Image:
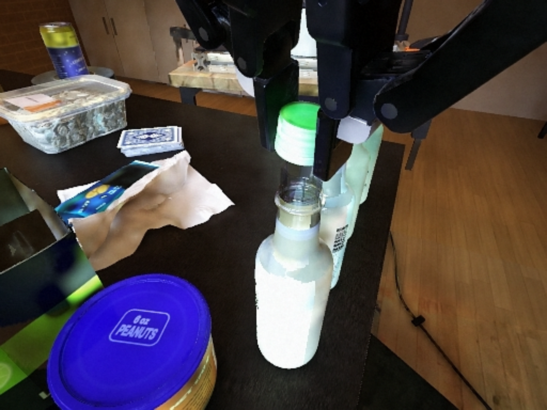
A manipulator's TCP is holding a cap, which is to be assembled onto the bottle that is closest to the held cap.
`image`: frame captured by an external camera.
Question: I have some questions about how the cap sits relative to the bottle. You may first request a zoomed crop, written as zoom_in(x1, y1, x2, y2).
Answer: zoom_in(240, 80, 360, 200)
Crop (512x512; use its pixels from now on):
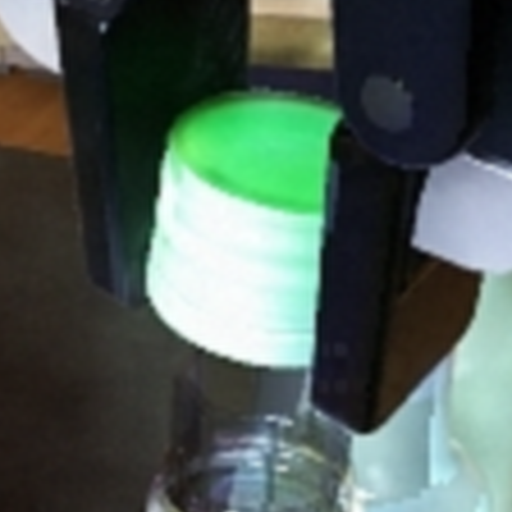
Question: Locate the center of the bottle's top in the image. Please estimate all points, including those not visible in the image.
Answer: x=266, y=375
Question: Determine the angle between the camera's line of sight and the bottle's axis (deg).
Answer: 59
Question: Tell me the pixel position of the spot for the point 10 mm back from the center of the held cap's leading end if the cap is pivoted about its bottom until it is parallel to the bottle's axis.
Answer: x=270, y=210
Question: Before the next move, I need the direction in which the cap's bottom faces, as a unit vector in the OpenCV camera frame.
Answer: [-0.12, 0.71, 0.69]
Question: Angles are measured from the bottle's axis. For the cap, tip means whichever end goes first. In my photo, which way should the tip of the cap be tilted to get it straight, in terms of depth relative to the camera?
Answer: Toward the camera
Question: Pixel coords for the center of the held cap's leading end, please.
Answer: x=263, y=296
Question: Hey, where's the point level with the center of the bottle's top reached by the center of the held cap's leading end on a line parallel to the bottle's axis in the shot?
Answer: x=258, y=356
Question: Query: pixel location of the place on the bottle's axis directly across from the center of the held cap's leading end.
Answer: x=272, y=314
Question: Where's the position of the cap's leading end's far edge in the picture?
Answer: x=270, y=236
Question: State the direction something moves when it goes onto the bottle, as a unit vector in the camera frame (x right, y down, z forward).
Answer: [-0.02, 0.79, 0.62]
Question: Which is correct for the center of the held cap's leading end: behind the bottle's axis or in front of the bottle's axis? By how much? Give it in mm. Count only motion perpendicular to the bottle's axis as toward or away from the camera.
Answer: 4 mm behind
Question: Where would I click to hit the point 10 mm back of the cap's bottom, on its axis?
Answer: x=281, y=215
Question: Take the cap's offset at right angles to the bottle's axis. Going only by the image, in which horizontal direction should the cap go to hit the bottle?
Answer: Rightward
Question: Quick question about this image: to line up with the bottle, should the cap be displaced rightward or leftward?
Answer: It should be displaced rightward.
